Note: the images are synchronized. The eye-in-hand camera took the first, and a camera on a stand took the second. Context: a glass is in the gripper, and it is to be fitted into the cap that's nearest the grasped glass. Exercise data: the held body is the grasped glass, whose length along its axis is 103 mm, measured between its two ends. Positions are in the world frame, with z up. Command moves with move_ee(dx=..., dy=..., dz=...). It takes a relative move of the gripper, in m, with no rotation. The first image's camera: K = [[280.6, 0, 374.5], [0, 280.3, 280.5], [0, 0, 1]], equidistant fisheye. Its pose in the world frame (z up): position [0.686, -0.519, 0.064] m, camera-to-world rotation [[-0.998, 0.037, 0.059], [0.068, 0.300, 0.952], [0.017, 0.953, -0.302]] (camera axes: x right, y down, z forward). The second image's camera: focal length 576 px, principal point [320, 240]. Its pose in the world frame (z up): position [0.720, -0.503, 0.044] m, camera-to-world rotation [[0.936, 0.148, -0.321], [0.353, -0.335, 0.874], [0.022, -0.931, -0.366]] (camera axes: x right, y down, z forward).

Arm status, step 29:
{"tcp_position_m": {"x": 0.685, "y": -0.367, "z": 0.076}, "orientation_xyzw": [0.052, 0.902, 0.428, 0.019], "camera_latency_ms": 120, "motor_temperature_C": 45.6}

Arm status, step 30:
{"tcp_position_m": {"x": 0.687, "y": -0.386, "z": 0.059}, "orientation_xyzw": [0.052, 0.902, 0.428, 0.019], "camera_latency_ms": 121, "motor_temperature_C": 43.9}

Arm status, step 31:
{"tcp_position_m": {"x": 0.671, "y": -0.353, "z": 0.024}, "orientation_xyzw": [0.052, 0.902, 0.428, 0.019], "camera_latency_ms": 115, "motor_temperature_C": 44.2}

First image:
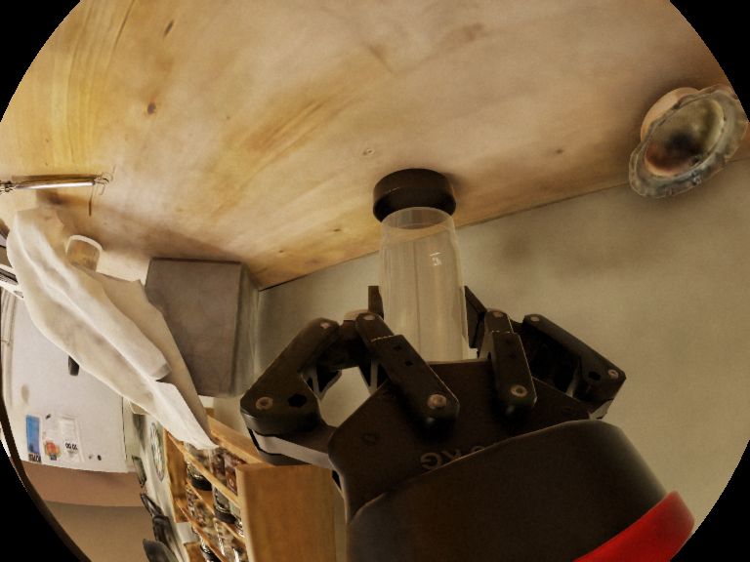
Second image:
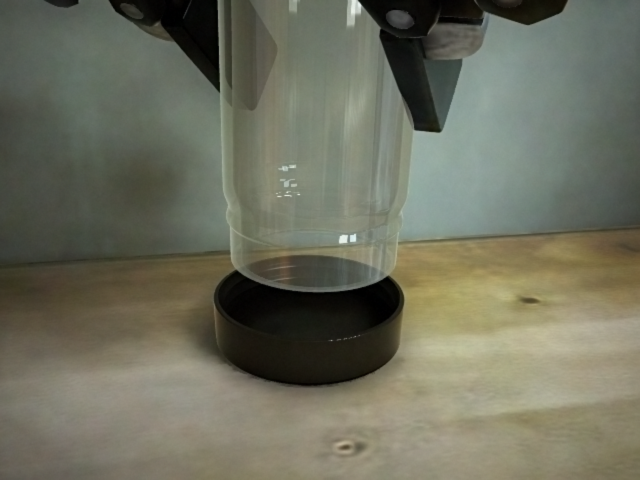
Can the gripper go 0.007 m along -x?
move_ee(dx=-0.007, dy=0.000, dz=0.000)
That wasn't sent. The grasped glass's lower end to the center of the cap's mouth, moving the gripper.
move_ee(dx=0.001, dy=-0.006, dz=-0.008)
